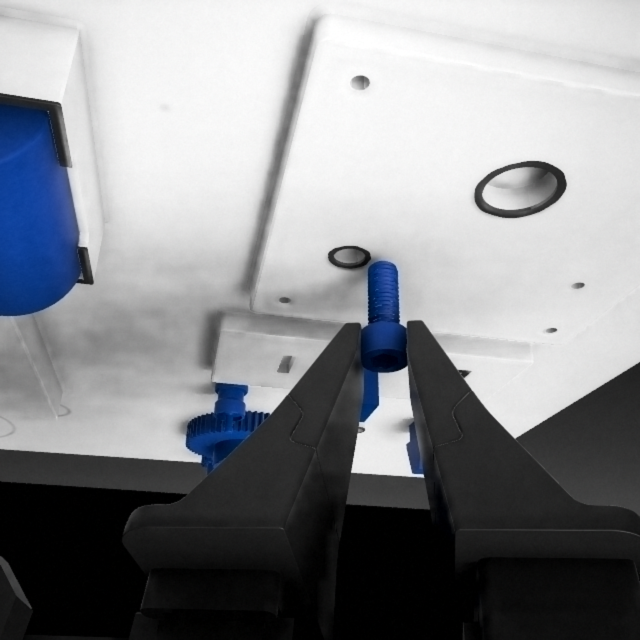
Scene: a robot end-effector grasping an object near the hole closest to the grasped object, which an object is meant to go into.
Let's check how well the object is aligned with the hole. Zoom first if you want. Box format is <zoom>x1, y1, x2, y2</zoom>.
<zoom>320, 200, 490, 370</zoom>
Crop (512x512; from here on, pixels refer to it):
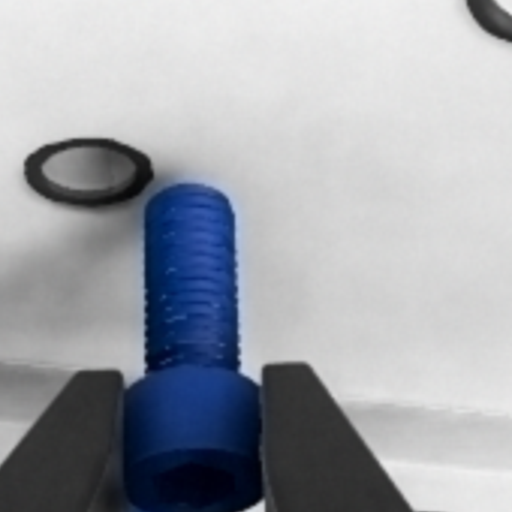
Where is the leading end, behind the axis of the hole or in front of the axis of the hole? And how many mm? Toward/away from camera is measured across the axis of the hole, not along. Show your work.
Leading end at [189, 210], hole at [88, 172]
Gap along the axis ≈ 4.8 mm
Pushed straight in, it lands at [187, 165]
Its miss has a component of 4.7 px toward the viewer
Scale that way ≈ 5.86 px/mm
Offset = 4.7 / 5.86 = 0.8 mm
=> 0.8 mm in front
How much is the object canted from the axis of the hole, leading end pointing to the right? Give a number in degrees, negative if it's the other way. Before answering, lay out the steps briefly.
Leading end at [189, 210]
20 mm back along its center line: [193, 400]
If it were straight, that would be at [195, 411]
The difference has a component of 2.3 px to the left
At about 11.81 px/mm, that's 2.3 / 11.81 = 0.2 mm
Its rear end leans asin(0.2 / 20) = 1° that way, so its leading end points to the right
=> 1
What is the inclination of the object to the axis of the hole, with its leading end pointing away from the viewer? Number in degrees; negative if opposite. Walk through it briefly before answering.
If it were straight, the object would be seen about 59° from end-on
It's seen about 53° from end-on
Its rear end leans 59 - 53 = 6° toward the viewer, so its leading end points away from the viewer
=> 6
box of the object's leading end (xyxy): [143, 183, 234, 237]
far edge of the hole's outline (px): [90, 198]
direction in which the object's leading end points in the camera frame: [0.03, -0.84, 0.54]
